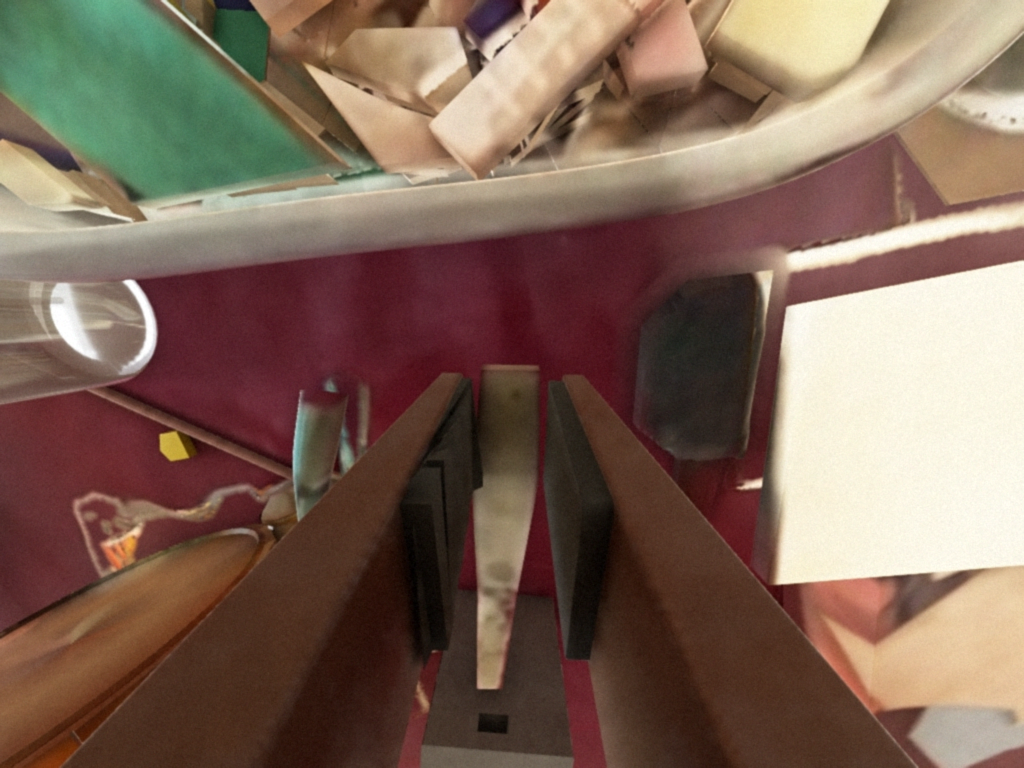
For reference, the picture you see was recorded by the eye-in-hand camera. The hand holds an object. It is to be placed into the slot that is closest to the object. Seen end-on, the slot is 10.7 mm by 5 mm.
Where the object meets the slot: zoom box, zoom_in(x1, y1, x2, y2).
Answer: zoom_in(410, 580, 570, 740)
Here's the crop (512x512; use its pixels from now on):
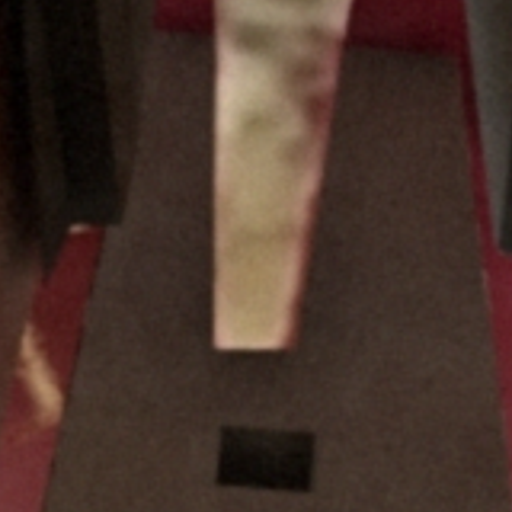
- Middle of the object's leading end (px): (255, 326)
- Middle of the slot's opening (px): (267, 458)
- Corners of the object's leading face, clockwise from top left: (217, 304), (296, 307), (295, 350), (214, 347)
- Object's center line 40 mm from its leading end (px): (272, 79)
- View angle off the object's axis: 24.8°
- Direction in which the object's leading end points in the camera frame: [-0.06, 0.94, 0.35]
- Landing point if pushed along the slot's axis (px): (246, 424)
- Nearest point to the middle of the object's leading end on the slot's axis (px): (277, 359)

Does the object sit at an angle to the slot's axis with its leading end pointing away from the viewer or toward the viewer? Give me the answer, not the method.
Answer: Away

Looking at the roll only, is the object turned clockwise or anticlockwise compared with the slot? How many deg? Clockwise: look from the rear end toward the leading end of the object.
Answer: Anticlockwise, 1.6°

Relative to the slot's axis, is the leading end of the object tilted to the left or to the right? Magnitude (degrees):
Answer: Right, 1.0°

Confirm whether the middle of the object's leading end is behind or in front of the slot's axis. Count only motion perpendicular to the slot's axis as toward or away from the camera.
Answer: Behind
